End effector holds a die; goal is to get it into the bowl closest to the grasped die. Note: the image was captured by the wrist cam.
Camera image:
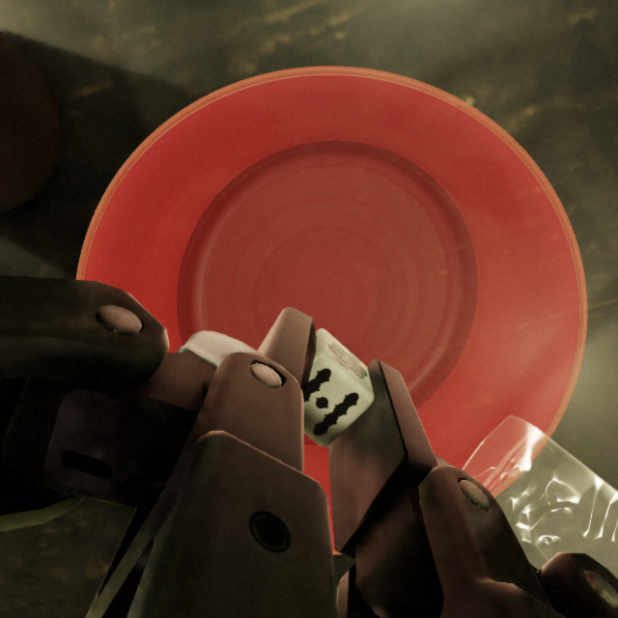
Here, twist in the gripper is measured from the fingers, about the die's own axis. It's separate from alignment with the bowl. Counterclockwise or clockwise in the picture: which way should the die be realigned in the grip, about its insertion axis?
counterclockwise
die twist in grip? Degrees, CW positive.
+11°
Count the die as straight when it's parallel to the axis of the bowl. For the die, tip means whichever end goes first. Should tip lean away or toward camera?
away
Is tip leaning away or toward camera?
toward
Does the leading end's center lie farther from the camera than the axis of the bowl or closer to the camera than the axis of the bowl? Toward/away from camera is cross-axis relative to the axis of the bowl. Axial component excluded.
farther
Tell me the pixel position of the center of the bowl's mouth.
(325, 341)
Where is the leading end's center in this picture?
(323, 370)
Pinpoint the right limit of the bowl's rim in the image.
(578, 350)
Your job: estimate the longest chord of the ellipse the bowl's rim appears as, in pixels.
501 px
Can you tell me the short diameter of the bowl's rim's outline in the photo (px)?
472 px
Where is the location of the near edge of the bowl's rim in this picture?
(333, 69)
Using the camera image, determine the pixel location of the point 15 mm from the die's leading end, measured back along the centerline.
(323, 400)
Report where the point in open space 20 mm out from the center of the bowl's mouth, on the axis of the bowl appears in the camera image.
(324, 374)
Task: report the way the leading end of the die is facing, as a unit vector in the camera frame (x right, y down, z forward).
[0.02, -0.27, 0.96]
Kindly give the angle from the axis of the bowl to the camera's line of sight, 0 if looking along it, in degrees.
18°
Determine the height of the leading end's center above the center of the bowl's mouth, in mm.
2 mm
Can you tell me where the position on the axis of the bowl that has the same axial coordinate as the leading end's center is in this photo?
(325, 345)
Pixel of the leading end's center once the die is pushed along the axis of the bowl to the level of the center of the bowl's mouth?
(323, 367)
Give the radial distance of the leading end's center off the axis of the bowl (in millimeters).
6 mm
